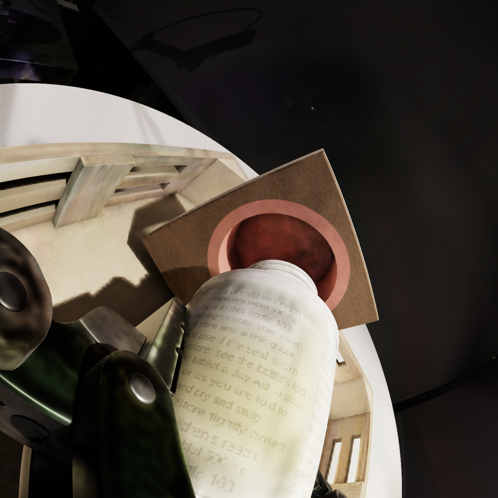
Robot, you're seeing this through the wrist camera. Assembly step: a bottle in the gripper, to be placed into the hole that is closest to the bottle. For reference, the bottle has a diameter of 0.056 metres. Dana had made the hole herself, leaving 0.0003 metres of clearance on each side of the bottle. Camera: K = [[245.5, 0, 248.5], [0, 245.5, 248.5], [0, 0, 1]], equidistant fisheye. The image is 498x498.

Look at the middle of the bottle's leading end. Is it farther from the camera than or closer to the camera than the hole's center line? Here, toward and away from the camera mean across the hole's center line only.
farther
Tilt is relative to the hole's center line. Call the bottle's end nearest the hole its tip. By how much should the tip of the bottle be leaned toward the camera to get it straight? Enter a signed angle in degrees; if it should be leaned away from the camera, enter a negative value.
-3°
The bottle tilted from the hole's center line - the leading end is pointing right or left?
right
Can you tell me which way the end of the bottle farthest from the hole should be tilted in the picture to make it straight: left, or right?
Right
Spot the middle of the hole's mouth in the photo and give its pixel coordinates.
(275, 272)
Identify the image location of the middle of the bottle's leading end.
(278, 293)
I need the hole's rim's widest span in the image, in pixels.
121
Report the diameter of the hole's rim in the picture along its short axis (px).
104
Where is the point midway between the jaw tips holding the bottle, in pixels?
(219, 378)
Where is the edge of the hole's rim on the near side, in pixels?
(293, 216)
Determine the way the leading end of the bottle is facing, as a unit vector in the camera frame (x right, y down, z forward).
[0.33, -0.45, 0.83]
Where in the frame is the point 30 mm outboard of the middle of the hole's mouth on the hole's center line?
(259, 313)
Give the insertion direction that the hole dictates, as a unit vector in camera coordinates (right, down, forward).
[0.28, -0.41, 0.87]
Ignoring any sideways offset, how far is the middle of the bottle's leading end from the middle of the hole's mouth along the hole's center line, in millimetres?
8.1 mm
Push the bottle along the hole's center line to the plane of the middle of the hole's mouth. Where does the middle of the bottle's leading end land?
(281, 283)
